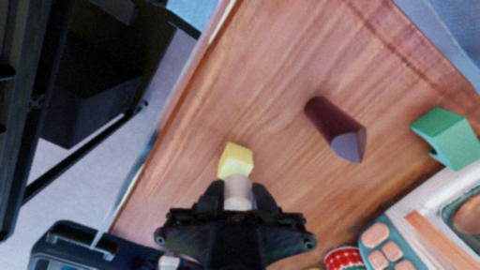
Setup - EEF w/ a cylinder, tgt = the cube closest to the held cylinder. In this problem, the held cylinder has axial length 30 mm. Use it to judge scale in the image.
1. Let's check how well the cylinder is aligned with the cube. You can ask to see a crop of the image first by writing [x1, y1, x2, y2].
[190, 130, 290, 230]
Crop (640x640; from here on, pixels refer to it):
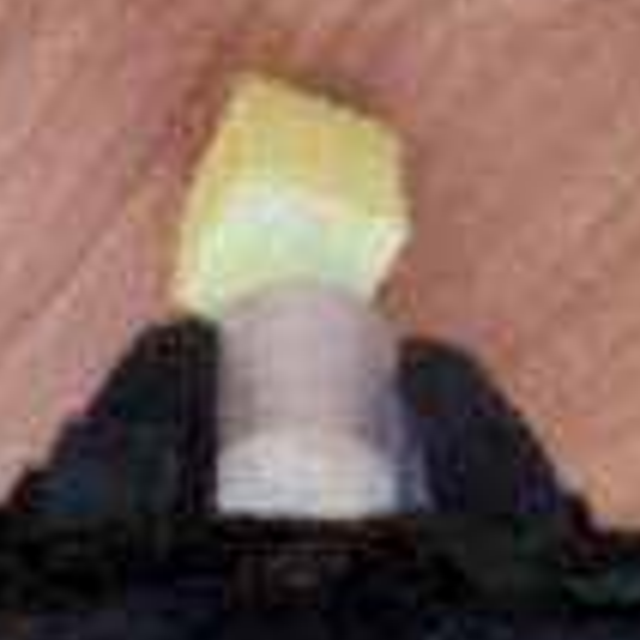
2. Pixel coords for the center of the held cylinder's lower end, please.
(300, 348)
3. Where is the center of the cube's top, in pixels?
(288, 267)
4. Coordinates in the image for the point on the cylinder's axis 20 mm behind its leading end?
(299, 447)
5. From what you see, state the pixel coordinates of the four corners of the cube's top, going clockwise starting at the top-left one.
(236, 165), (413, 229), (336, 359), (168, 303)
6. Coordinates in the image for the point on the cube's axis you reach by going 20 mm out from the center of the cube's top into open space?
(286, 354)
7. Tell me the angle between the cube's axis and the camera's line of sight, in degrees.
39
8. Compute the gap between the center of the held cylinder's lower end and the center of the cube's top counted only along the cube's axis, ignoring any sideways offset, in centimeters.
0.85
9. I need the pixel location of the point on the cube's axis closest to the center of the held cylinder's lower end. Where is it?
(287, 302)
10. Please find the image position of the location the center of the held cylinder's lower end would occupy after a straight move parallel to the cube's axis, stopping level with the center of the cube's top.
(301, 312)
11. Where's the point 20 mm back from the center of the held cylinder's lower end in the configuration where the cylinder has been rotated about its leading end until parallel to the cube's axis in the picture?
(299, 445)
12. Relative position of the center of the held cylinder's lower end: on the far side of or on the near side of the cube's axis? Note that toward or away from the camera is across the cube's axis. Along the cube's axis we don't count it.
Far side
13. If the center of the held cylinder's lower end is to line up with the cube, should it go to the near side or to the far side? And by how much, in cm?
0.93 cm to the near side
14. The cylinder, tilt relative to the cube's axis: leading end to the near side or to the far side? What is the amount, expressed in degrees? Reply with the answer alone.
1 degree to the near side
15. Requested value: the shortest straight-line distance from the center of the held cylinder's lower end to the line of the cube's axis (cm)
0.96
